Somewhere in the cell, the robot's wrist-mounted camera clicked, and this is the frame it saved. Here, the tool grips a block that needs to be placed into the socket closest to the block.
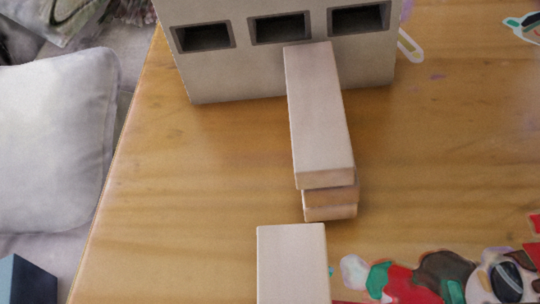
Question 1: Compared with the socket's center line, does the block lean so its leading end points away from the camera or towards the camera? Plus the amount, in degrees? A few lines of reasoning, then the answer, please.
Leading end at (291, 231)
20 mm back along its center line: (293, 285)
If it were straight, that would be at (294, 284)
The difference has a component of 0.9 px away from the camera
At about 1.01 px/mm, that's 0.9 / 1.01 = 0.9 mm
Its tail end leans asin(0.9 / 20) = 3° that way, so its leading end points towards the camera
Answer: 3 deg towards
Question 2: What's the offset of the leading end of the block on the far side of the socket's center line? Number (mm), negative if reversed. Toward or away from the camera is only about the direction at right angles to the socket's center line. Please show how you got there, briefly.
Leading end at (291, 231), socket at (279, 28)
Gap along the axis ≈ 106.8 mm
Pushed straight in, it lands at (279, 38)
Its miss has a component of 9.7 px away from the camera
Scale that way ≈ 1.52 px/mm
Offset = 9.7 / 1.52 = 6.4 mm
Answer: 6.4
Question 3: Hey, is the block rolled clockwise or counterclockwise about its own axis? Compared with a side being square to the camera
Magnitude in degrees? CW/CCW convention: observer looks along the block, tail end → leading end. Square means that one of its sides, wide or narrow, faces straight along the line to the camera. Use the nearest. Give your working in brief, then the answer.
Across its leading end, its midline runs from (258, 233) to (324, 229)
Square to the camera, that would run from (258, 232) to (324, 230)
So it's rolled about 2° counterclockwise
Answer: 2 deg counterclockwise
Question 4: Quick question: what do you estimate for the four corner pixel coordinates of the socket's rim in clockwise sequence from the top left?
(251, 19), (304, 12), (306, 37), (256, 43)
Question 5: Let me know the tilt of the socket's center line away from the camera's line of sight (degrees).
41
